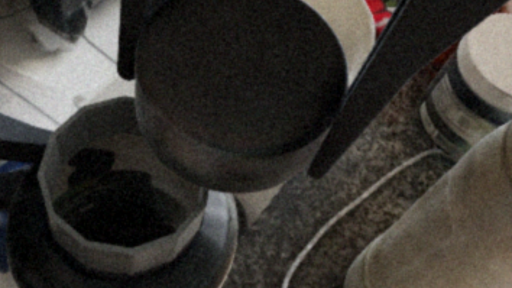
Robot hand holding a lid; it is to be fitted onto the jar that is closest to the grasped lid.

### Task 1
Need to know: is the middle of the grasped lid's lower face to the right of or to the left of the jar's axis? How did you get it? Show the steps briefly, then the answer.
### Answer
Bottom at (232, 105), jar at (127, 168)
Gap along the axis ≈ 9.4 mm
Pushed straight on, it lands at (226, 124)
Its miss has a component of 90.7 px to the right
Scale that way ≈ 4.06 px/mm
Offset = 90.7 / 4.06 = 22.3 mm
Final answer: Right
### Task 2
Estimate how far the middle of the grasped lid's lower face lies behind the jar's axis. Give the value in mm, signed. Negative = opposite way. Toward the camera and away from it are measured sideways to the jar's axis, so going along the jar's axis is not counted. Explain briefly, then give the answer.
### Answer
Bottom at (232, 105), jar at (127, 168)
Gap along the axis ≈ 9.4 mm
Pushed straight on, it lands at (226, 124)
Its miss has a component of 58.6 px away from the viewer
Scale that way ≈ 3.59 px/mm
Offset = 58.6 / 3.59 = 16.3 mm
Final answer: 16.3
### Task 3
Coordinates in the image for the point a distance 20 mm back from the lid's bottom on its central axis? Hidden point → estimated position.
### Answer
(244, 57)
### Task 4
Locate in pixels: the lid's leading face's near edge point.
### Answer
(221, 194)
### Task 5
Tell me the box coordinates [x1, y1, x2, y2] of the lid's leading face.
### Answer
[135, 29, 325, 195]
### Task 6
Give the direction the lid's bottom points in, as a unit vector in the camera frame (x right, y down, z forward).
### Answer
[-0.13, 0.53, 0.84]
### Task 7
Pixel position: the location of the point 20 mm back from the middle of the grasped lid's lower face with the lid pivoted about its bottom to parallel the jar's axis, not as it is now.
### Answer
(246, 56)
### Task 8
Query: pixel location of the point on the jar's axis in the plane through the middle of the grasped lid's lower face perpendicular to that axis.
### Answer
(127, 150)
